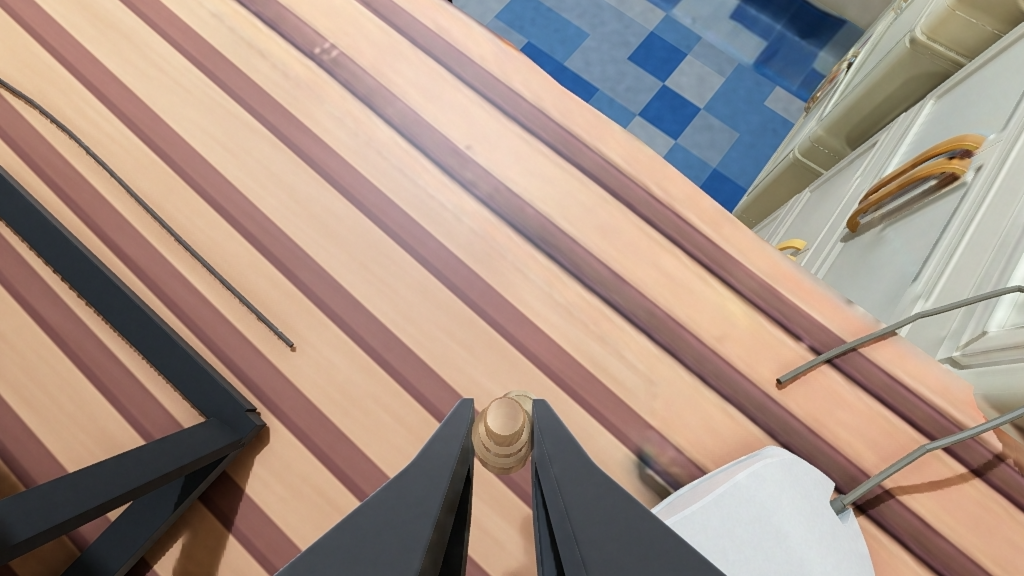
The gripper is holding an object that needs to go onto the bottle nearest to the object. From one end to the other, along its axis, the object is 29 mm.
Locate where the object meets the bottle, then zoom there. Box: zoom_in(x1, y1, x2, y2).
zoom_in(410, 360, 590, 540)
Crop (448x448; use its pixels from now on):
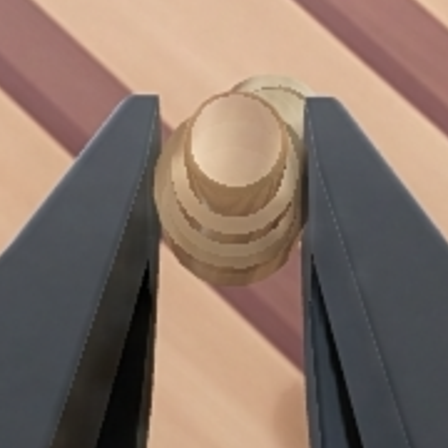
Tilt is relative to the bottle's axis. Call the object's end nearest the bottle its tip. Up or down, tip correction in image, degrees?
Up 13.3°
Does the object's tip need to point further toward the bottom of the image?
No
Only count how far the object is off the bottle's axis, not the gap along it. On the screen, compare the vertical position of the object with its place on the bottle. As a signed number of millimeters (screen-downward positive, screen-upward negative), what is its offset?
+6.7 mm
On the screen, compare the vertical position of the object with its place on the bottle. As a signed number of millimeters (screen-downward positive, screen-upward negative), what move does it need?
-6.7 mm
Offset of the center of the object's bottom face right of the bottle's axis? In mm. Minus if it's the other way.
-4.5
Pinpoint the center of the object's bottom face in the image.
[232, 209]
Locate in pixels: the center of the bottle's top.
[276, 137]
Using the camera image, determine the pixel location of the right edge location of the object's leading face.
[305, 209]
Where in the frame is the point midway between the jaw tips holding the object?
[231, 146]
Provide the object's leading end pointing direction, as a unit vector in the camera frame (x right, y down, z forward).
[-0.02, 0.47, 0.88]
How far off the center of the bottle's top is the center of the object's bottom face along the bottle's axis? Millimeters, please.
Unclear from nearly end-on: roughly 2 to 16 mm. A side view would help.
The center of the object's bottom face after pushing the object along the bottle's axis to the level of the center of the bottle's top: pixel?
[232, 204]
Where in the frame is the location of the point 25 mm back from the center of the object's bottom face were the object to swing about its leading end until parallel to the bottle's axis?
[236, 230]
